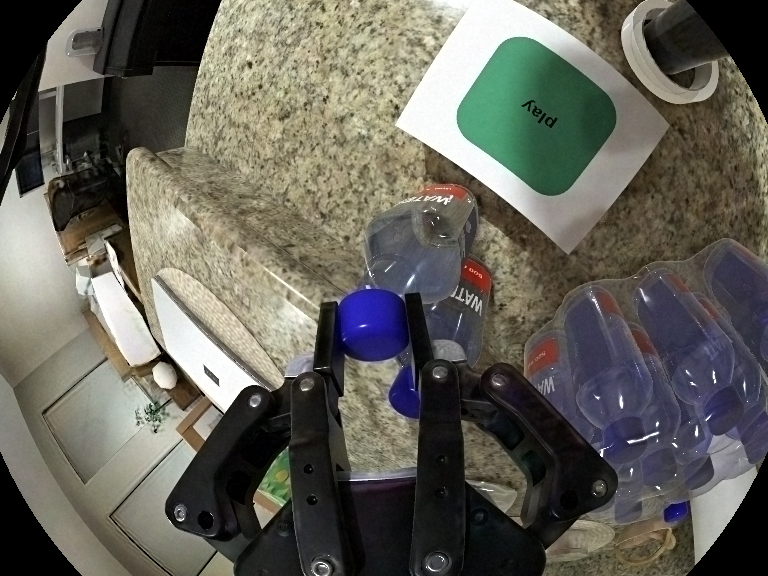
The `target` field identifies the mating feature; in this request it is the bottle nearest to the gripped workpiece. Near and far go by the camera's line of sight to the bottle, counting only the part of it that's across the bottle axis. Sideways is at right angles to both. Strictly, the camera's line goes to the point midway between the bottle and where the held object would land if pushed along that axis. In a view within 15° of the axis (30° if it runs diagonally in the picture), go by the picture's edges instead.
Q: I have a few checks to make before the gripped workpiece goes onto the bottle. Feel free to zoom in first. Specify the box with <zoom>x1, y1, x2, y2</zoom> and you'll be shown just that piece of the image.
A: <zoom>310, 250, 460, 400</zoom>
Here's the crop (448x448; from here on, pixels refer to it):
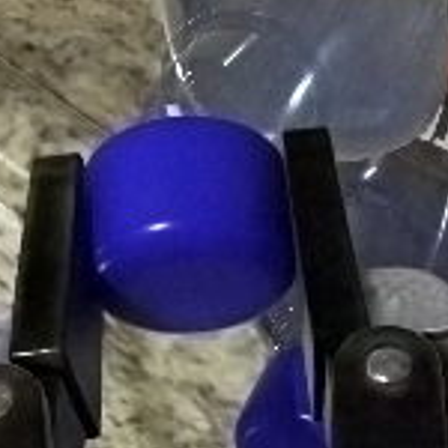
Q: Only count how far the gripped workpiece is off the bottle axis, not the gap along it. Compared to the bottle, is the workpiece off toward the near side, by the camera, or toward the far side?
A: Toward the far side, 1.6 mm.
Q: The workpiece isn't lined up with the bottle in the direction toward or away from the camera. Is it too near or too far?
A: Too far
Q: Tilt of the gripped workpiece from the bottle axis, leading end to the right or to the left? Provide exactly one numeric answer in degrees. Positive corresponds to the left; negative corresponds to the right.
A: 33
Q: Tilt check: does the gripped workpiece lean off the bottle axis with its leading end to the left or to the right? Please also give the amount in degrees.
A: Left, 33°
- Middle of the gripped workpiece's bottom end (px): (184, 181)
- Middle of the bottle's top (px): (211, 132)
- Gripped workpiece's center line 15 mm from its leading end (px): (189, 265)
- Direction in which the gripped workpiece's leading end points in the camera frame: [-0.08, -0.75, 0.65]
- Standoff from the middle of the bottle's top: 11.4 mm
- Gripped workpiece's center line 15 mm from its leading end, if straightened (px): (139, 236)
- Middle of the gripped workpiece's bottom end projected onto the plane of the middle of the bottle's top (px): (213, 144)
